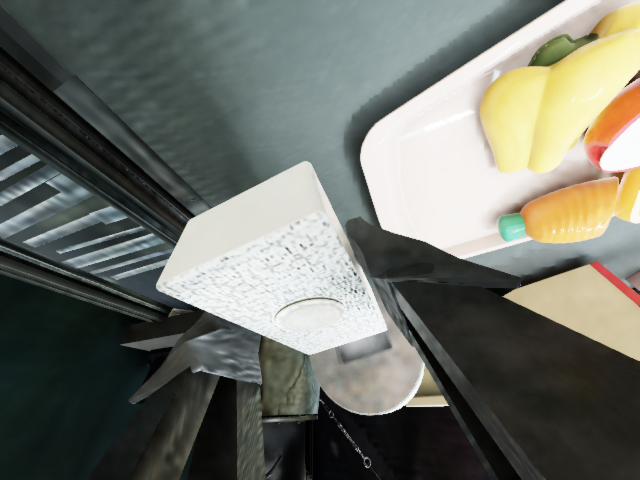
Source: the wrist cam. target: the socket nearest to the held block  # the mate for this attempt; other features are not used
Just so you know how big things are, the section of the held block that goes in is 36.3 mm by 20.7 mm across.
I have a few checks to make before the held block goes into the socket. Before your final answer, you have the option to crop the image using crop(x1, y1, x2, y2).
crop(170, 130, 510, 470)
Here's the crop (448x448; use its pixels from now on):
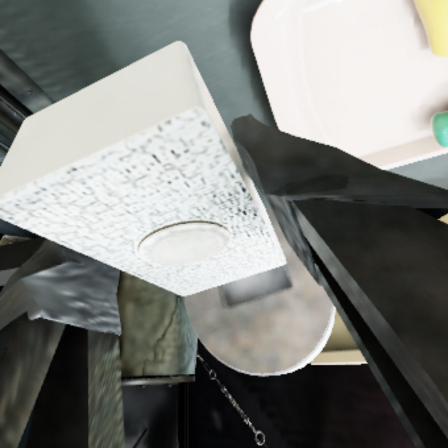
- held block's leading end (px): [225, 250]
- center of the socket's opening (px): [249, 274]
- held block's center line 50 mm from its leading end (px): [152, 176]
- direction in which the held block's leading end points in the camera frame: [0.39, 0.61, 0.69]
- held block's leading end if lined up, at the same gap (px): [205, 231]
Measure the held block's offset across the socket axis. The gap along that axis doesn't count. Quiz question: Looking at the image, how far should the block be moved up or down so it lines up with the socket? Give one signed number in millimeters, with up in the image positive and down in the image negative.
+7.9 mm
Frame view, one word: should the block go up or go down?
up
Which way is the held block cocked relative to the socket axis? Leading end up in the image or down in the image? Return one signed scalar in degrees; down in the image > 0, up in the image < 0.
0
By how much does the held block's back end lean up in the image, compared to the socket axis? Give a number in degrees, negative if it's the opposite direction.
0
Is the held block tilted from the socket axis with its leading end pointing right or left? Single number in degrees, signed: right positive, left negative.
-1
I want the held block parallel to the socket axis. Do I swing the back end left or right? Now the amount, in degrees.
left, 1 degree
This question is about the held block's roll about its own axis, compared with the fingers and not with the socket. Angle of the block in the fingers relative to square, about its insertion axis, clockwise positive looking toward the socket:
+2°
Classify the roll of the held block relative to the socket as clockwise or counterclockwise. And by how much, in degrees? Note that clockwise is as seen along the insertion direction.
clockwise, 1 degree
